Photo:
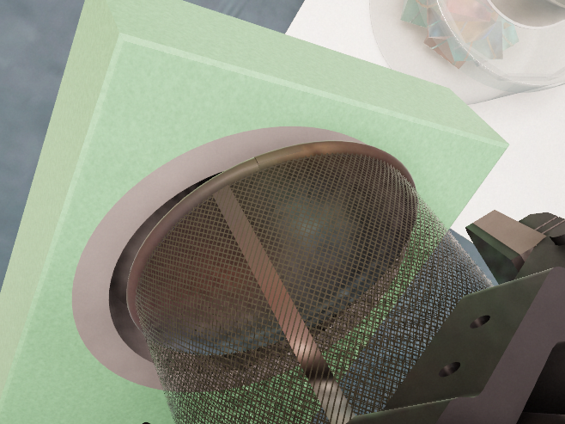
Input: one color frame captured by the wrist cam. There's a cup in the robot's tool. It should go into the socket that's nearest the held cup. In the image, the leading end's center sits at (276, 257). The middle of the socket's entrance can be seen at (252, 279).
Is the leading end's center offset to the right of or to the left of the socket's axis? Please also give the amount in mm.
9 mm right
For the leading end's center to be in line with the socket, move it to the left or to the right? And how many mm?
9 mm left
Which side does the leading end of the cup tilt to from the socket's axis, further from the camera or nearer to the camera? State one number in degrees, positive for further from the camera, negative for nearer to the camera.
-9
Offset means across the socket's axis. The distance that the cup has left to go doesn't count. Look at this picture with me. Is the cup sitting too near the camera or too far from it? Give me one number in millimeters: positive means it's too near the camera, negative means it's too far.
+15 mm
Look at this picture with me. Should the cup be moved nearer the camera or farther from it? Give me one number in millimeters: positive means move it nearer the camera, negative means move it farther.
-15 mm
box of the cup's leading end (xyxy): [125, 138, 412, 347]
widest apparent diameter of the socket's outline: 288 px
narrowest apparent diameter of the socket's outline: 192 px
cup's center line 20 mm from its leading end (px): (305, 315)
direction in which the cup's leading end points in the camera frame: [-0.36, -0.74, 0.57]
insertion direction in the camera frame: [-0.33, -0.65, 0.69]
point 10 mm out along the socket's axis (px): (263, 302)
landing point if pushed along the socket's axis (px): (263, 233)
